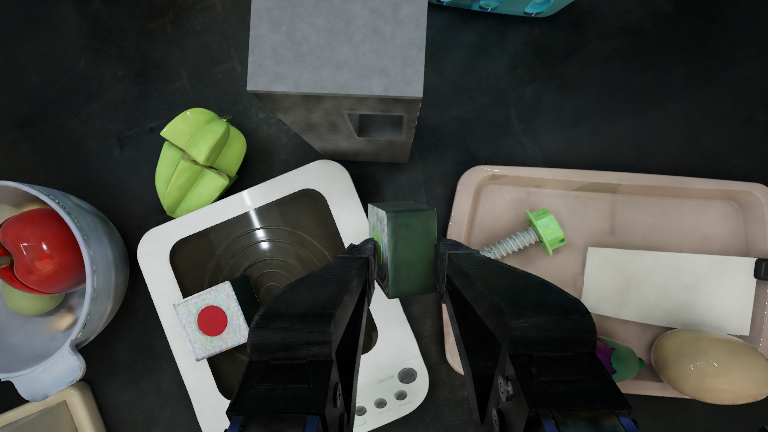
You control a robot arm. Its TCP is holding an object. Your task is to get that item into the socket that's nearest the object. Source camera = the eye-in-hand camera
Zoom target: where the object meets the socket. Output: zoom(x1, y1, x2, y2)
zoom(190, 50, 480, 340)
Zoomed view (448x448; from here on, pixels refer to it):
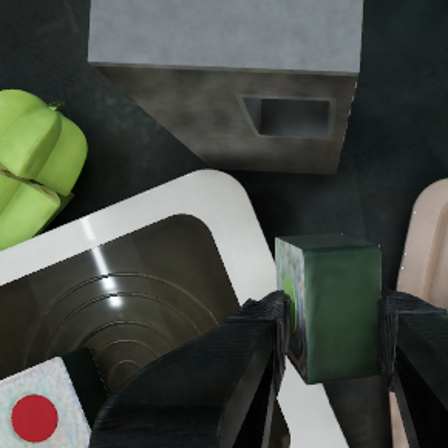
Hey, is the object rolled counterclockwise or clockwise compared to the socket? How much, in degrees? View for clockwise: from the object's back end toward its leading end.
Clockwise, 16 degrees
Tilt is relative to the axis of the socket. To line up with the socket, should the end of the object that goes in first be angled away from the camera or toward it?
away
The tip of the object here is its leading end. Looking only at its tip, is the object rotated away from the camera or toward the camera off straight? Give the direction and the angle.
Toward the camera, 9°
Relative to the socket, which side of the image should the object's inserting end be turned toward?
Right
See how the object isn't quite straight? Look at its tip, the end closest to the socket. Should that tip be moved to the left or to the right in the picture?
Right
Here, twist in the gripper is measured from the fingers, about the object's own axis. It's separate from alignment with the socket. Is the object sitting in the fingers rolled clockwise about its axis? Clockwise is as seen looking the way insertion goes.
Yes
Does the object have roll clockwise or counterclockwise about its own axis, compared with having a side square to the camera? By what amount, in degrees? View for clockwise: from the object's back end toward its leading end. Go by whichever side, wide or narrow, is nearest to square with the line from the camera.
Clockwise, 17 degrees
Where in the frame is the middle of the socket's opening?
(290, 120)
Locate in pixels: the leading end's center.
(322, 240)
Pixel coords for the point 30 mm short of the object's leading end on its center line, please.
(324, 336)
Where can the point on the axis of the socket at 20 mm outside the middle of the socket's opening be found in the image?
(286, 186)
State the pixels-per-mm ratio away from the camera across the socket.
0.9
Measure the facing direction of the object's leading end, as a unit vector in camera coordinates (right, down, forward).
[-0.03, -0.99, -0.15]
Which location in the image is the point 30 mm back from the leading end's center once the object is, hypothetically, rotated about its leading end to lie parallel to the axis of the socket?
(317, 340)
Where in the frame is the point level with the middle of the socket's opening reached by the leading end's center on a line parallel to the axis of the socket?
(328, 122)
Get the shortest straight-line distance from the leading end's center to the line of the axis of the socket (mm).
12 mm
